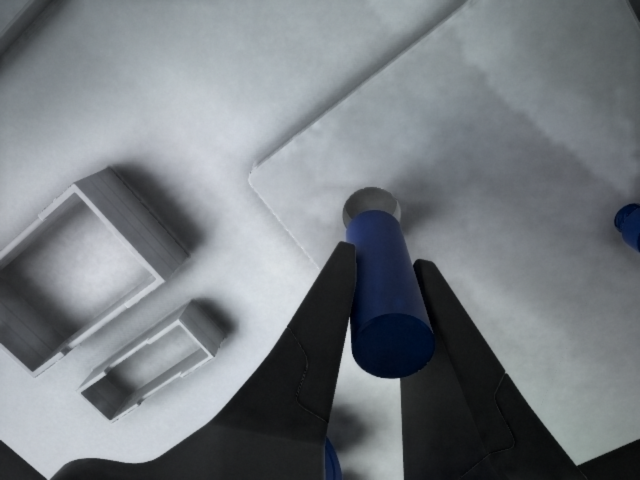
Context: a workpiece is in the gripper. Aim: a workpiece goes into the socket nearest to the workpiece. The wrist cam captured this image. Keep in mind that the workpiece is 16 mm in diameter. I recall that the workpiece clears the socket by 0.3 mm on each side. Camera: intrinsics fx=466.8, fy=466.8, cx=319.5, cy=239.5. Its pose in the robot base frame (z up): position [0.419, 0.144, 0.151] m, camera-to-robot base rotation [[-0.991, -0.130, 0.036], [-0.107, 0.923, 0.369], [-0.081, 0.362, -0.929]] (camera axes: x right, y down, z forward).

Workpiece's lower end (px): [373, 235]
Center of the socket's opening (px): [371, 215]
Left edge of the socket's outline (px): [342, 217]
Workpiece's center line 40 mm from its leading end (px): [388, 320]
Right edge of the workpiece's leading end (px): [401, 232]
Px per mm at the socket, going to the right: 3.4
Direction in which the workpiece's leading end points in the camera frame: [0.03, -0.45, 0.89]
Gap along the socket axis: 6 mm
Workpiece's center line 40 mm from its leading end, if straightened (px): [378, 303]
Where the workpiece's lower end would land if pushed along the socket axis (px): [373, 227]
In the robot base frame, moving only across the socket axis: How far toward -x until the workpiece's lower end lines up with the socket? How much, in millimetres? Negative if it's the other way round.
-1
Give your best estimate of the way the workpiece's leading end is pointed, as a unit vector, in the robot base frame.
[0.07, -0.09, -0.99]
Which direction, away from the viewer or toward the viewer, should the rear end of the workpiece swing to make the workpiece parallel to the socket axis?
Toward
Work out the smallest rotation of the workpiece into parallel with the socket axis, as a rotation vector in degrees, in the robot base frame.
[5, 4, 0]
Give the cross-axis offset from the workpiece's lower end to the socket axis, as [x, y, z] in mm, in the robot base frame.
[1.0, -3.8, 0.0]
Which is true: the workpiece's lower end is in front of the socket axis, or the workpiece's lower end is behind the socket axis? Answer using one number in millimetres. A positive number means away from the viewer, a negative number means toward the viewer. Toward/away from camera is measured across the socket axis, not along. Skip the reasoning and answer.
4
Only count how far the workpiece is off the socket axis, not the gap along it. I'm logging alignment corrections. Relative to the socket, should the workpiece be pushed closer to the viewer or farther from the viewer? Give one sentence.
It should be pushed closer to the viewer.
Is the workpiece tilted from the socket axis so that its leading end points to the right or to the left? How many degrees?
Left, 3°
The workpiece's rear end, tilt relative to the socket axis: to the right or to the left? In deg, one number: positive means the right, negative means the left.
3
